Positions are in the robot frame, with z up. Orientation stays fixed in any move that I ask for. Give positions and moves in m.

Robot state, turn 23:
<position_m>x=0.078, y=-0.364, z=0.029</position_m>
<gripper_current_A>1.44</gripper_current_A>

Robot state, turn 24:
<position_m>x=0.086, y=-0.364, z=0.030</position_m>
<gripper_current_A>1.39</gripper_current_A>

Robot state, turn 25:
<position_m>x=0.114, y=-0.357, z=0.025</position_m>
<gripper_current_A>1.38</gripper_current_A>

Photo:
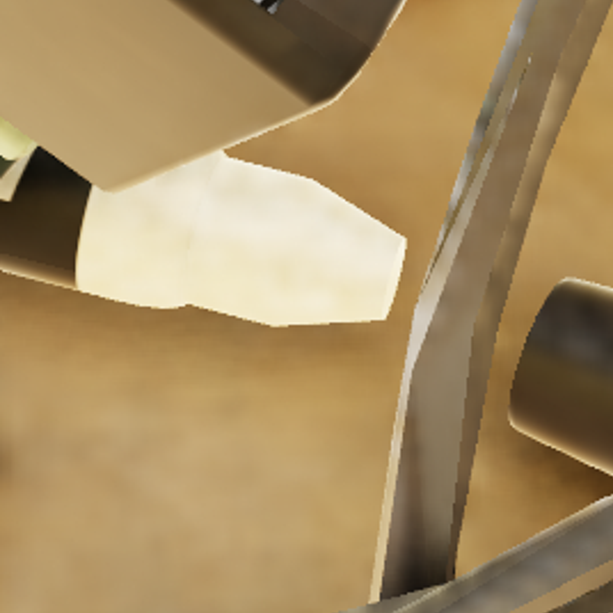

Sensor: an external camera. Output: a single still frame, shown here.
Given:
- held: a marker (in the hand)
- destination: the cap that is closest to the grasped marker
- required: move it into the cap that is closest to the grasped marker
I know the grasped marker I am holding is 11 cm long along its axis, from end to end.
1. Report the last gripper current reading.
1.38 A
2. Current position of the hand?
x=0.114, y=-0.357, z=0.025
